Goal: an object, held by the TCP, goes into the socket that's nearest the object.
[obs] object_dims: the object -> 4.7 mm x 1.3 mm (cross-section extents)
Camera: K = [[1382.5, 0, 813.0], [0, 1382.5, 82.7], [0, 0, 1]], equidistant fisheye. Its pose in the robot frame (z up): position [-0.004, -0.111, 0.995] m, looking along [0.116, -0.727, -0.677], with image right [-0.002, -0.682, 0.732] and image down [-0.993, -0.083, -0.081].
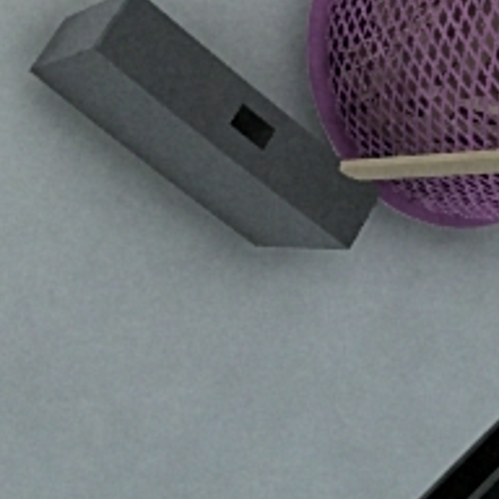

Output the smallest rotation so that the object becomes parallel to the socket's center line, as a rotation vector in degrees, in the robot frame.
[-7, -1, 0]
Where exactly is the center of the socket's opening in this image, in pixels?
(252, 127)
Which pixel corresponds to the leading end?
(346, 170)
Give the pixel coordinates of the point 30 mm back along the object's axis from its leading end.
(460, 163)
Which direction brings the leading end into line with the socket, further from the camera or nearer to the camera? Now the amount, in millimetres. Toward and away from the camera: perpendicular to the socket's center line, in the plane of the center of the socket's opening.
Nearer, 5.8 mm
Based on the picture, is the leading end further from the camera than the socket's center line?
Yes
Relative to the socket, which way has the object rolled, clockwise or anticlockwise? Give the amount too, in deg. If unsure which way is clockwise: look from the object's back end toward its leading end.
Anticlockwise, 10 degrees
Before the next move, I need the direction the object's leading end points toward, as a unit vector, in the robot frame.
[-0.01, 0.12, -0.99]
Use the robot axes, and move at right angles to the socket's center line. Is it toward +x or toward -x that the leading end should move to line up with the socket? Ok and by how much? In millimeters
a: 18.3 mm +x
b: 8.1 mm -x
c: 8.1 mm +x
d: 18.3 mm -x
c
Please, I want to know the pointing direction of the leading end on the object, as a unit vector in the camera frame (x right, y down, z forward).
[-0.81, 0.08, 0.58]
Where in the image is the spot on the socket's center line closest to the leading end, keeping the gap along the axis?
(310, 119)
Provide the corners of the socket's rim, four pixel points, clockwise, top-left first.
(242, 102), (276, 129), (263, 151), (229, 124)
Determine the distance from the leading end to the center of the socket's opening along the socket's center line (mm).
23.5 mm
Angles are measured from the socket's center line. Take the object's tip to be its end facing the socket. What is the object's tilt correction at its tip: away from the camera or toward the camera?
The tip needs 7° away from the camera.
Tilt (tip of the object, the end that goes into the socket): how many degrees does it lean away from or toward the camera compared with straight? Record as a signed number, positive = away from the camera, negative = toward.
-7°
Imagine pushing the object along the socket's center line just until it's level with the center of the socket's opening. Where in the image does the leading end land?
(286, 174)
